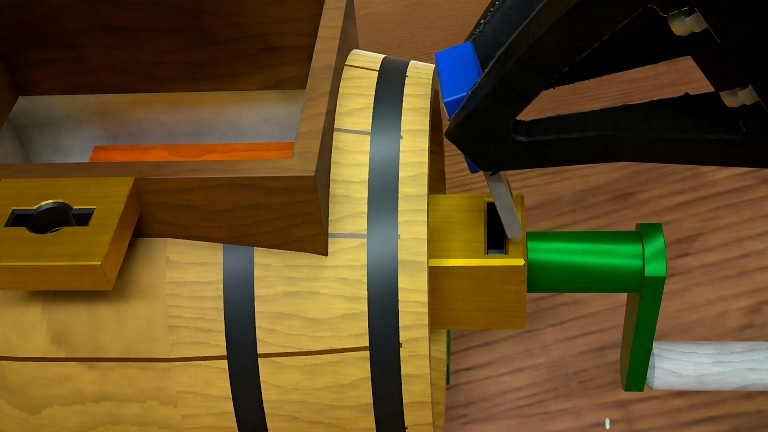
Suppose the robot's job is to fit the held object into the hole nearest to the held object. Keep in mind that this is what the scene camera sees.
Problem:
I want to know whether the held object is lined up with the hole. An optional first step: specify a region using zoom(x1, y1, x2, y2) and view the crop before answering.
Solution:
zoom(360, 10, 650, 300)
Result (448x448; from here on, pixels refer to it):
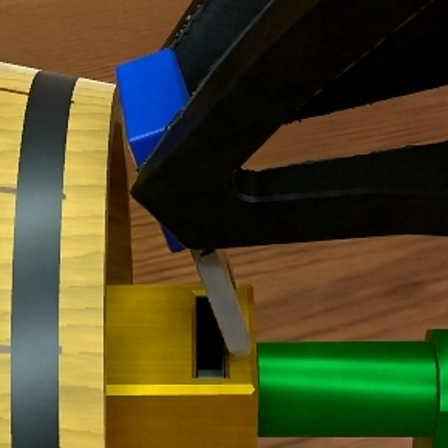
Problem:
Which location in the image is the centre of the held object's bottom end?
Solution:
(235, 322)
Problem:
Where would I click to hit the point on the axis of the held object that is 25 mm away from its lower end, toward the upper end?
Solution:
(195, 216)
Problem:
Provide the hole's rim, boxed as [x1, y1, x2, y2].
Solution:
[194, 291, 226, 375]
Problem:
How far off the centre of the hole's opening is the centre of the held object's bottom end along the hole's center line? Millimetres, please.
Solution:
2.4 mm
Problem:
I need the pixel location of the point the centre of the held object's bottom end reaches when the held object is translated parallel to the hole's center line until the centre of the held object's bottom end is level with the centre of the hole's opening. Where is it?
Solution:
(235, 333)
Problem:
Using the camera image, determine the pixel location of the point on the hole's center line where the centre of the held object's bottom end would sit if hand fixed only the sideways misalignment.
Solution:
(209, 322)
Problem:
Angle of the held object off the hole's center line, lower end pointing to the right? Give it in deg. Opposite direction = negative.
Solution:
+16
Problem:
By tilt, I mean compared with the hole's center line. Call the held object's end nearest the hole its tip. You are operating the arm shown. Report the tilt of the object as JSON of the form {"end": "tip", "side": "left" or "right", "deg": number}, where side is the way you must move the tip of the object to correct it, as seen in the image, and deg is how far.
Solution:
{"end": "tip", "side": "left", "deg": 16}
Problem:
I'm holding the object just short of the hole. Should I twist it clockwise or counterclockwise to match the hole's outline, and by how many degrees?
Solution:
Clockwise, 7 degrees.
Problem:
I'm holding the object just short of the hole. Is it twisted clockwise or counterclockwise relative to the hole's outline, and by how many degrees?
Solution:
Counterclockwise, 7 degrees.
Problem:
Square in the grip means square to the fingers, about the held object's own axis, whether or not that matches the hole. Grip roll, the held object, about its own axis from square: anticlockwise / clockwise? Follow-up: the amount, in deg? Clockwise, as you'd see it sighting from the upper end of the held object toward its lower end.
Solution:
10° anticlockwise
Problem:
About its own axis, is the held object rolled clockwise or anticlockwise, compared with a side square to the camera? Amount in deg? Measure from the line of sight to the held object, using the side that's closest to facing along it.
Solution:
5° clockwise
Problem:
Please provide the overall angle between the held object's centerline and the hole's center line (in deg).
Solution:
16
